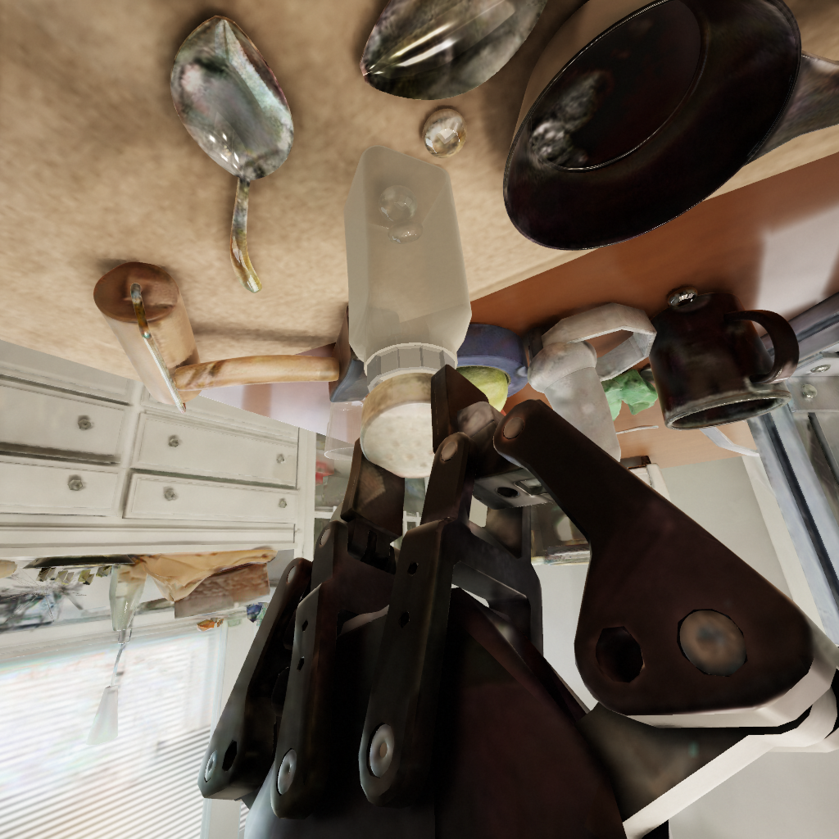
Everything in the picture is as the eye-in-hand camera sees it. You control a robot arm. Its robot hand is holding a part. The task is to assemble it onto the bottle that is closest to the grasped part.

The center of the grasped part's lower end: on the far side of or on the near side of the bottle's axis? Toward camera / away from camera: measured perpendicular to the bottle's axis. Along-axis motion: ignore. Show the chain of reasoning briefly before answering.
Leading end at (415, 413), bottle at (412, 387)
Gap along the axis ≈ 11.5 mm
Pushed straight on, it lands at (413, 385)
Its miss has a component of 1.6 px to the near side
Scale that way ≈ 1.06 px/mm
Offset = 1.6 / 1.06 = 1.5 mm
Final answer: near side

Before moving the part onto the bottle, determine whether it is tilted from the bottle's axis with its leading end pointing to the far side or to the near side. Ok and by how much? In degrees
25° to the far side
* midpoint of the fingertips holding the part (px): (418, 417)
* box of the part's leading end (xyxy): [361, 370, 467, 448]
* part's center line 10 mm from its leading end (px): (416, 432)
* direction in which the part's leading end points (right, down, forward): [-0.06, -0.71, 0.70]
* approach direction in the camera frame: [-0.08, -0.94, 0.34]
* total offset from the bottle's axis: 1.6 mm
